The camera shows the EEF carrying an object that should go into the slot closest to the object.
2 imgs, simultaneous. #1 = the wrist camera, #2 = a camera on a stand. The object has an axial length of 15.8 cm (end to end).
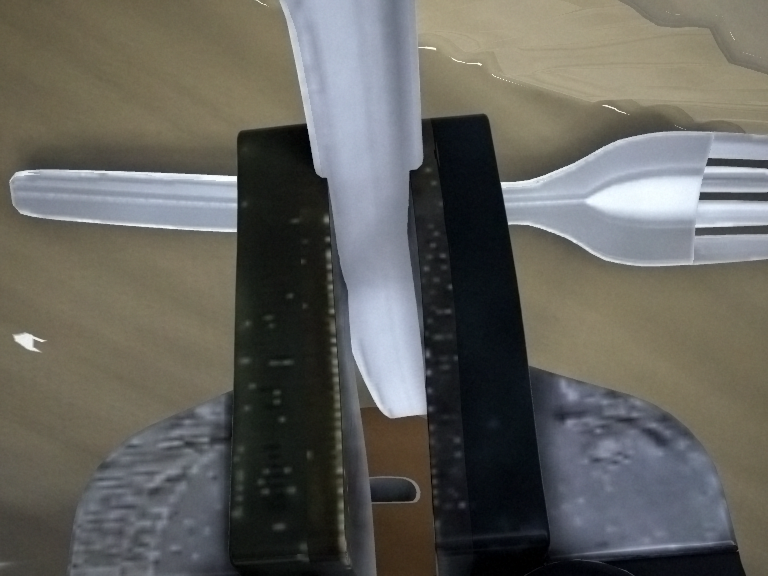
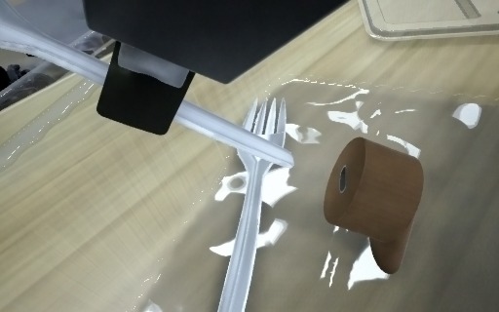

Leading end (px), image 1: [410, 411]
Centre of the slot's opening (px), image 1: [382, 489]
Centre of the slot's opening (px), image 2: [342, 179]
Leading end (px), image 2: [292, 161]
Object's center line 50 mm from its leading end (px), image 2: [171, 110]
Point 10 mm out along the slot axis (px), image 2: [318, 170]
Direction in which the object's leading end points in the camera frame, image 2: [0.84, 0.34, 0.43]
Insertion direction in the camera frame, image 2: [0.94, 0.33, 0.08]
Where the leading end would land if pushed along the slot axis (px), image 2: [340, 178]
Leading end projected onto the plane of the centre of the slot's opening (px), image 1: [395, 477]
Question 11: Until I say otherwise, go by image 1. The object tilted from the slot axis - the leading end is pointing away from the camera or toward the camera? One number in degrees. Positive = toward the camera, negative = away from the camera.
-19.8
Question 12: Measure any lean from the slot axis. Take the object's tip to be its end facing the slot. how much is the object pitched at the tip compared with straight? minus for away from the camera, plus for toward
-19.8°
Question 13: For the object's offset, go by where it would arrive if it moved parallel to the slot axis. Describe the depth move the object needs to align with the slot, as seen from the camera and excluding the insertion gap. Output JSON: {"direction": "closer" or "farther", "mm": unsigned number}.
{"direction": "closer", "mm": 3}
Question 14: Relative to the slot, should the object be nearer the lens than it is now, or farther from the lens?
Nearer
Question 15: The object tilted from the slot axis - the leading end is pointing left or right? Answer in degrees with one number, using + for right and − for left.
8.3
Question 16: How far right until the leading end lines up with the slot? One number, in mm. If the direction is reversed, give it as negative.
-2
